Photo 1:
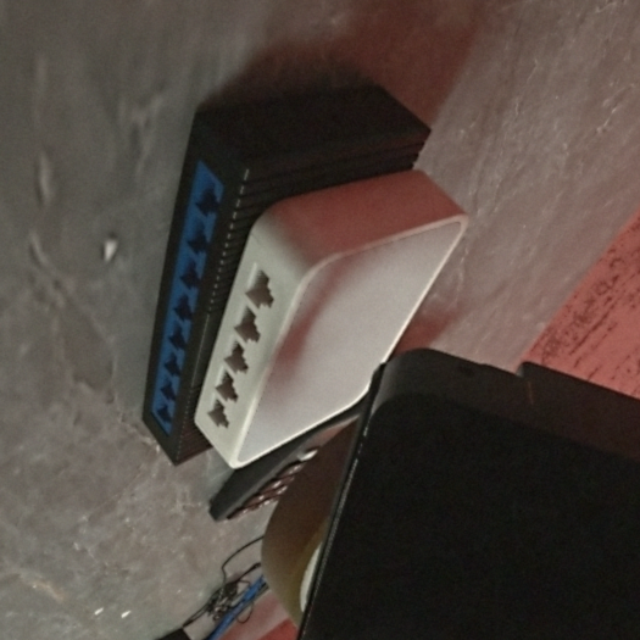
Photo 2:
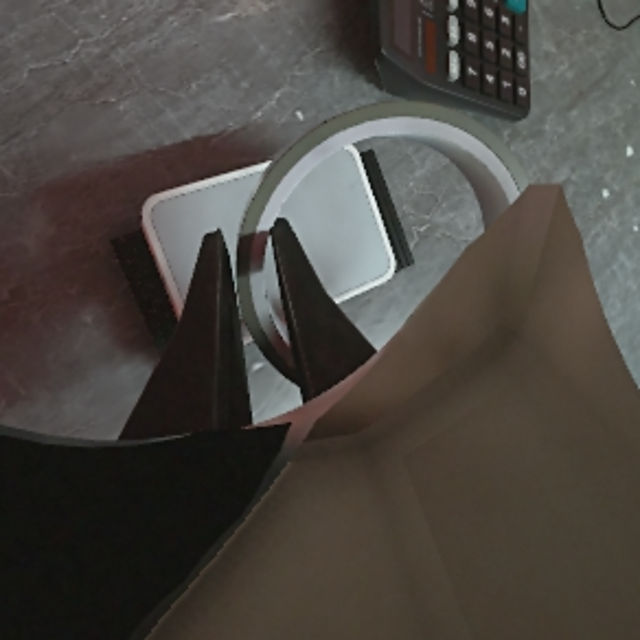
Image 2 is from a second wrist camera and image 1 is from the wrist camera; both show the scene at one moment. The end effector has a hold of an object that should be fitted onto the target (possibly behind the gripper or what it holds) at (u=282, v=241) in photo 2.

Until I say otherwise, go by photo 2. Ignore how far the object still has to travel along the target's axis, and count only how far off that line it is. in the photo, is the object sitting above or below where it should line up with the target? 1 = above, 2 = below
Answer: 2
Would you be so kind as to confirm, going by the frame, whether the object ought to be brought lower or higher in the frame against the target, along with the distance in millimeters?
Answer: Higher, 13 mm
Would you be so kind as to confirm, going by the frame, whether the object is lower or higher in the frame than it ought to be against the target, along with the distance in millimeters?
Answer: Lower, 13 mm
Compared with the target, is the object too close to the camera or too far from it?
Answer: Too far
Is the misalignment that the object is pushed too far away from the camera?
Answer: Yes
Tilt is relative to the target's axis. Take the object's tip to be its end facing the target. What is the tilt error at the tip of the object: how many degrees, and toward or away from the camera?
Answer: 15.8° away from the camera
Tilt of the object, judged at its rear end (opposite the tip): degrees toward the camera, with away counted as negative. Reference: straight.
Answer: 15.8°
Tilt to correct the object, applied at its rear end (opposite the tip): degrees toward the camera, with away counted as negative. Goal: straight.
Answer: -15.8°
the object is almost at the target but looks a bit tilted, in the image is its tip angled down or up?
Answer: its tip is angled up.
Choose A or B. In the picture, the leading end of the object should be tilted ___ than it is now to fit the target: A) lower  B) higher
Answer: A
